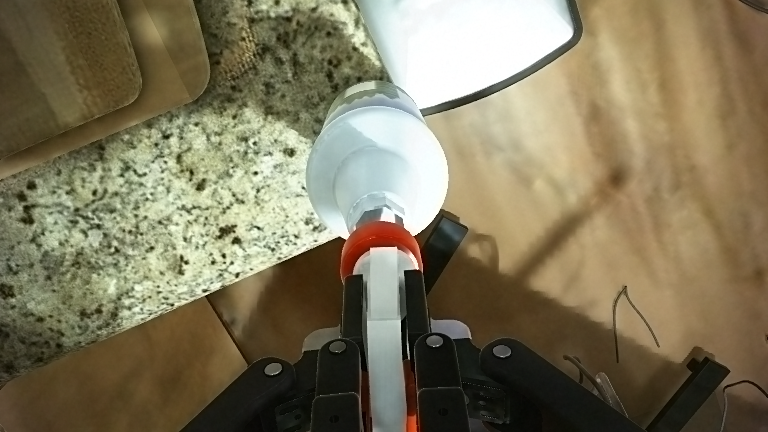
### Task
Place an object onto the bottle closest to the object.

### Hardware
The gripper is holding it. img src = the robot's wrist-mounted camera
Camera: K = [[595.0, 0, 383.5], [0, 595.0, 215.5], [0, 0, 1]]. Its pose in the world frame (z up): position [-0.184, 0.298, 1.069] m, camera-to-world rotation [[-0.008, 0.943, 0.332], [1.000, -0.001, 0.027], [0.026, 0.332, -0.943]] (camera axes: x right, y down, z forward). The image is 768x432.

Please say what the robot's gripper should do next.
Move the object 2.2 mm toward the camera. Then push it straight on.

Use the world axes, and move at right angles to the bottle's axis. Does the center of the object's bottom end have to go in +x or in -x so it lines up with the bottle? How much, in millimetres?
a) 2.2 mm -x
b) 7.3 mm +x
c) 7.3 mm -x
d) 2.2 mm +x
a

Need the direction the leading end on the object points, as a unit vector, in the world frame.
[-0.01, 0.00, -1.00]

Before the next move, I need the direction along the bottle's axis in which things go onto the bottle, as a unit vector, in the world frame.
[0.00, 0.00, -1.00]
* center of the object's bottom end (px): (380, 257)
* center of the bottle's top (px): (379, 232)
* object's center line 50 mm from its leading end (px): (384, 317)
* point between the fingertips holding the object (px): (384, 295)
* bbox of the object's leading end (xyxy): [341, 221, 419, 292]
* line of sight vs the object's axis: 24.2°
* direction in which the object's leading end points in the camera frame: [-0.03, -0.35, 0.94]
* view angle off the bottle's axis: 21.0°
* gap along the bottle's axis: 23.7 mm
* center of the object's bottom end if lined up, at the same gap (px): (381, 252)
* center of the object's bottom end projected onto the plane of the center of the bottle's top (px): (379, 237)
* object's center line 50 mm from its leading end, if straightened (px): (384, 316)
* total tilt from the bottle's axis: 0.8°
